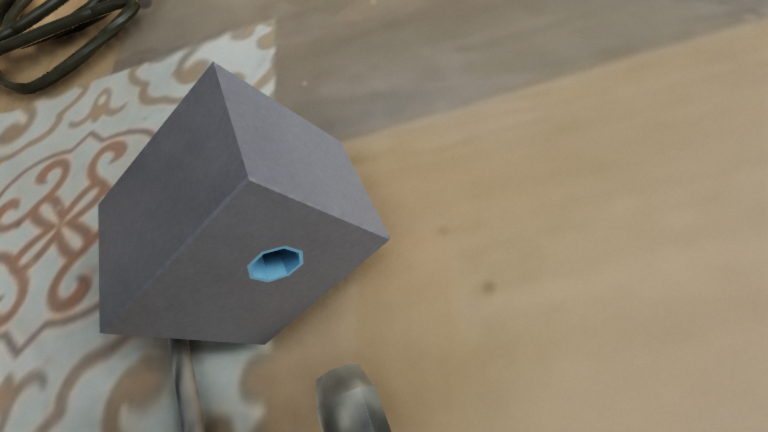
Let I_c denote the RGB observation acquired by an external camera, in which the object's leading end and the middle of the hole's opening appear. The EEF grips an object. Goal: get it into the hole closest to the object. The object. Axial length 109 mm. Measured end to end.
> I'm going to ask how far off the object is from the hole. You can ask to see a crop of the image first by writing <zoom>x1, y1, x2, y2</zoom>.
<zoom>130, 92, 470, 432</zoom>
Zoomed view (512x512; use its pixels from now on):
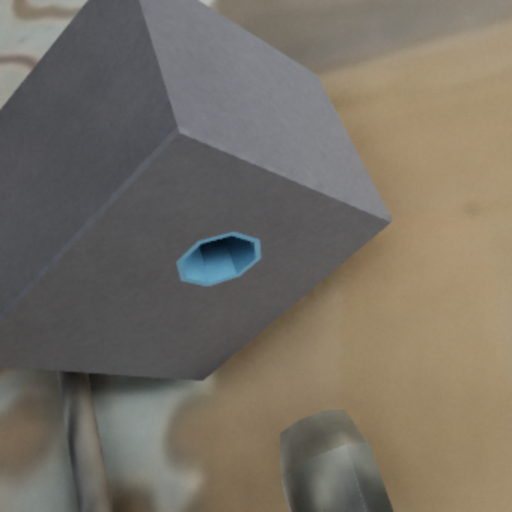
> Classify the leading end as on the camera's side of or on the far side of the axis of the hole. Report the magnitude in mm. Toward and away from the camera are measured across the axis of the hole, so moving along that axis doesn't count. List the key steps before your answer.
Leading end at (312, 425), hole at (220, 260)
Gap along the axis ≈ 30.9 mm
Pushed straight in, it lands at (240, 216)
Its miss has a component of 35.3 px towards the camera
Scale that way ≈ 4.06 px/mm
Offset = 35.3 / 4.06 = 8.7 mm
Answer: Camera's side, 8.7 mm
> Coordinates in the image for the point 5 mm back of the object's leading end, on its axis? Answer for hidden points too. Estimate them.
(327, 470)
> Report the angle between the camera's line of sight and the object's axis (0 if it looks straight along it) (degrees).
74 degrees
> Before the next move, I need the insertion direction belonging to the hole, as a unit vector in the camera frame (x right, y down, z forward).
[-0.39, -0.73, 0.57]
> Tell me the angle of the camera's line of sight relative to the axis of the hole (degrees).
56 degrees
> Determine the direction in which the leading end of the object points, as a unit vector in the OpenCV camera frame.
[-0.38, -0.76, 0.53]
